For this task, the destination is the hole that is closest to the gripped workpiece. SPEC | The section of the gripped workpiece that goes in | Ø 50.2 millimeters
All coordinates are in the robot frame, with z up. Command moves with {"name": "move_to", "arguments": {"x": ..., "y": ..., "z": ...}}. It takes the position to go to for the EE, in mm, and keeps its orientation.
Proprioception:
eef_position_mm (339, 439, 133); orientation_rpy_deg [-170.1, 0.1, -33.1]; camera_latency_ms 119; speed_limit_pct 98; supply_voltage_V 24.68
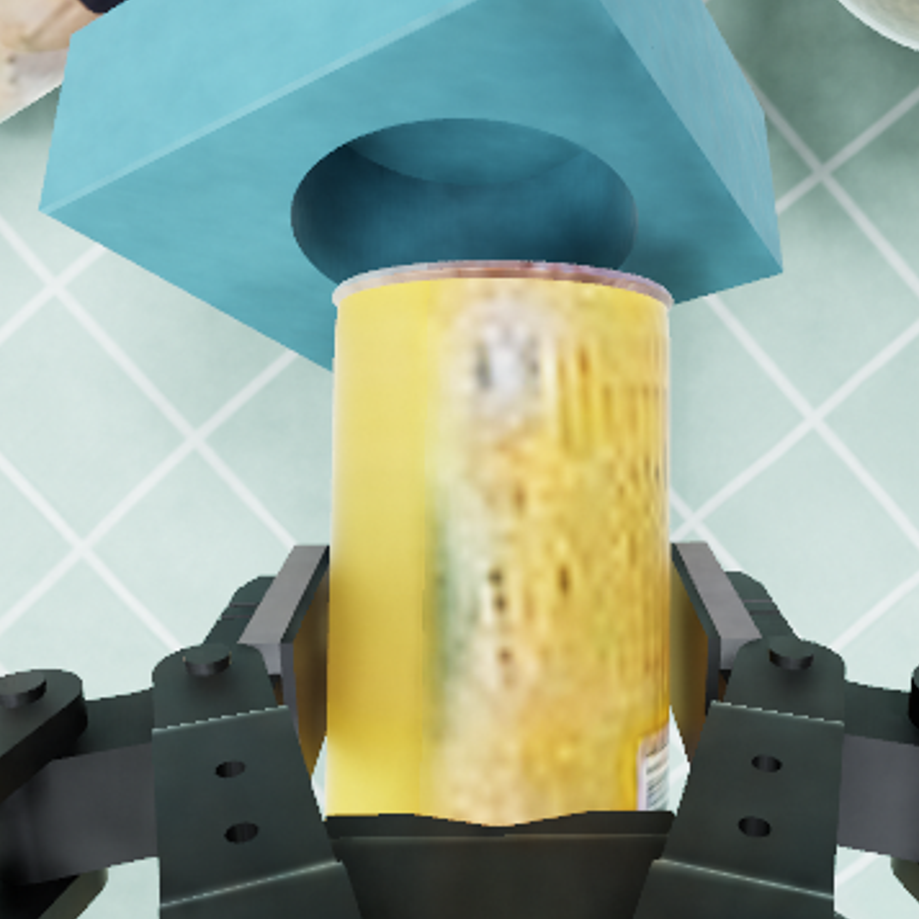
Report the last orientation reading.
[-170.1, 0.1, -33.1]
